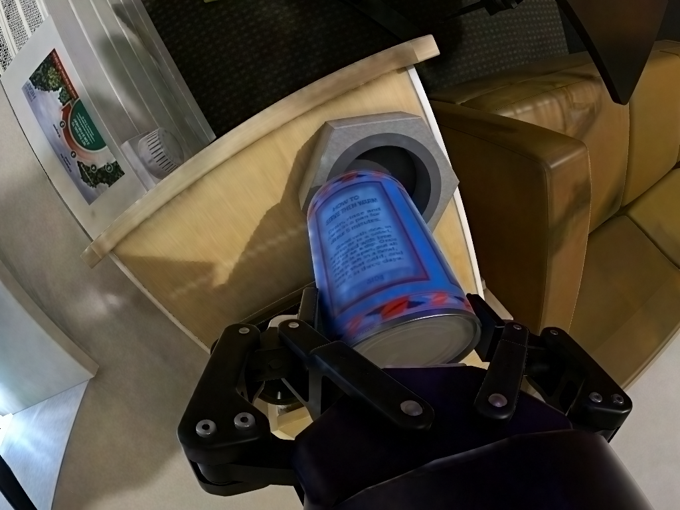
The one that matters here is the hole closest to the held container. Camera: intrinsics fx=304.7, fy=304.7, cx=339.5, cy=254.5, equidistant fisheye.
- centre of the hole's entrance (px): [386, 194]
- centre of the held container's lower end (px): [359, 214]
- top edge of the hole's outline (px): [388, 145]
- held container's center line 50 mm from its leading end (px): [377, 265]
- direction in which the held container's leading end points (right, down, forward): [-0.17, -0.69, 0.70]
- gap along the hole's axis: 25 mm
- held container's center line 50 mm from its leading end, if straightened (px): [380, 250]
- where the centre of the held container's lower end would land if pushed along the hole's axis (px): [351, 201]
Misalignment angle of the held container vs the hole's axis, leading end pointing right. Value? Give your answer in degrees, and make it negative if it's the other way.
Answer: +0.8
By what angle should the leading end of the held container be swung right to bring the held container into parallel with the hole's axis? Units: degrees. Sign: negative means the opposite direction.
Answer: -0.8
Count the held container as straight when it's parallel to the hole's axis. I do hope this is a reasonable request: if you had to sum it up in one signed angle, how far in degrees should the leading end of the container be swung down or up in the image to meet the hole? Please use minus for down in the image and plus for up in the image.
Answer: -12.7°
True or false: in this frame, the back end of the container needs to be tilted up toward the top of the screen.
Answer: True
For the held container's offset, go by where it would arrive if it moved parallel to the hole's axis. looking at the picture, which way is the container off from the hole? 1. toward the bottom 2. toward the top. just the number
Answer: 1
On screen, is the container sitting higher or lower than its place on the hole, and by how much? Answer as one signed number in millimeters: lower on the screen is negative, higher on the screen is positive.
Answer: -5 mm
